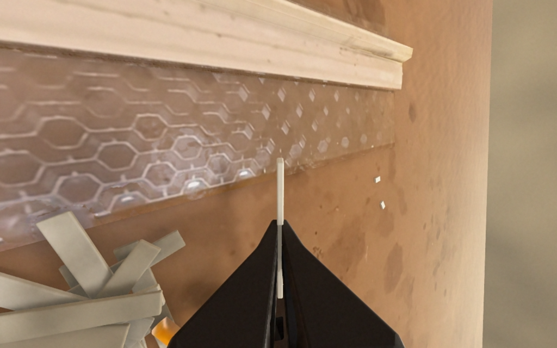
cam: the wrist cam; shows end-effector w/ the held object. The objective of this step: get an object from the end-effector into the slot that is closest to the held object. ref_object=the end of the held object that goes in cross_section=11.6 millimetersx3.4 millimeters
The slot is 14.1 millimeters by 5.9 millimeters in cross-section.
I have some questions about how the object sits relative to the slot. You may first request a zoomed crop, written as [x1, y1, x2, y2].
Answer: [190, 208, 330, 348]
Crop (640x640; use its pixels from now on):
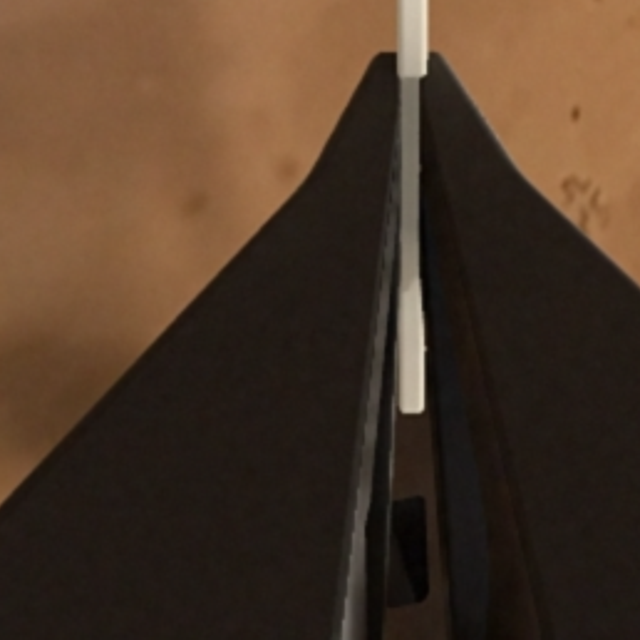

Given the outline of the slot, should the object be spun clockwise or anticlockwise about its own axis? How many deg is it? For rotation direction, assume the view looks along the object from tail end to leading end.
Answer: 1 degree anticlockwise

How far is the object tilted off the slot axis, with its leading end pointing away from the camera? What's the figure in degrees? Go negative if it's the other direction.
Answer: +9

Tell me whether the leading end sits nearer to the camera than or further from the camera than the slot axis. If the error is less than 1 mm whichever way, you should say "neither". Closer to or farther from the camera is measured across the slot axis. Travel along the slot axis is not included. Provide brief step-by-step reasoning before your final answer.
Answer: Leading end at (410, 376), slot at (406, 548)
Gap along the axis ≈ 18.1 mm
Pushed straight in, it lands at (441, 477)
Its miss has a component of 48.6 px further from the camera
Scale that way ≈ 6.71 px/mm
Offset = 48.6 / 6.71 = 7.2 mm
Answer: Further
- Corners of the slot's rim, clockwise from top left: (385, 502), (425, 493), (429, 600), (384, 610)
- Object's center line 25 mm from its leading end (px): (411, 232)
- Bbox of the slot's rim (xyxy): [384, 493, 429, 610]
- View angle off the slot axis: 40 degrees
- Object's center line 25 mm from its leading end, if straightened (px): (364, 226)
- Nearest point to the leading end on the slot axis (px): (371, 443)
